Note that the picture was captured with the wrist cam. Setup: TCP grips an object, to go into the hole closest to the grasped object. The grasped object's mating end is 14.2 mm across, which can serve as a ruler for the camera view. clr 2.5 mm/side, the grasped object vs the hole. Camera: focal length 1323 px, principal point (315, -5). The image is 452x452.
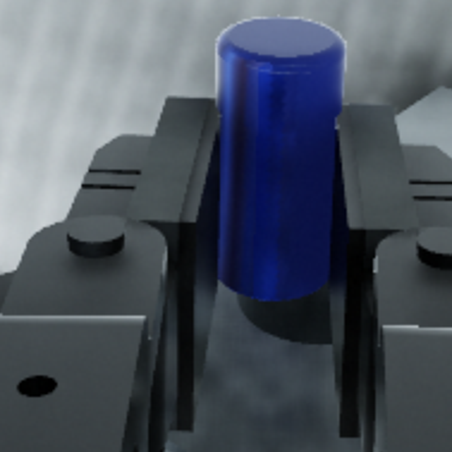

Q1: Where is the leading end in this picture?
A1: (273, 268)

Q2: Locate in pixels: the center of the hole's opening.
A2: (315, 295)

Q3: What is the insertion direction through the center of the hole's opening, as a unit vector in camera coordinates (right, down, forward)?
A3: [-0.04, 0.93, 0.37]

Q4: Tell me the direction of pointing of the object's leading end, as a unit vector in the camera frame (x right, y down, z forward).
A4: [-0.04, 0.94, 0.34]

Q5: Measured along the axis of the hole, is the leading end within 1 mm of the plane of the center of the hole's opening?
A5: no

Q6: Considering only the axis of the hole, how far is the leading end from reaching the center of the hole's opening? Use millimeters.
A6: 4.5 mm

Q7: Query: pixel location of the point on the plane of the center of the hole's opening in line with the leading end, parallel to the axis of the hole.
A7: (272, 299)

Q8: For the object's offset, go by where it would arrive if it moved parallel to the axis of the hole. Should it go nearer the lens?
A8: No

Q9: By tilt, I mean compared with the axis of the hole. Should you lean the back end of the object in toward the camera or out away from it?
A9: toward

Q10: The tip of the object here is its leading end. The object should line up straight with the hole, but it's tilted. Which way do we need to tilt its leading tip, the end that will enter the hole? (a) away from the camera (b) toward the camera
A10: a

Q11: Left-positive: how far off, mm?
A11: 5.3 mm

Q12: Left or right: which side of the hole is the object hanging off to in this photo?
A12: left
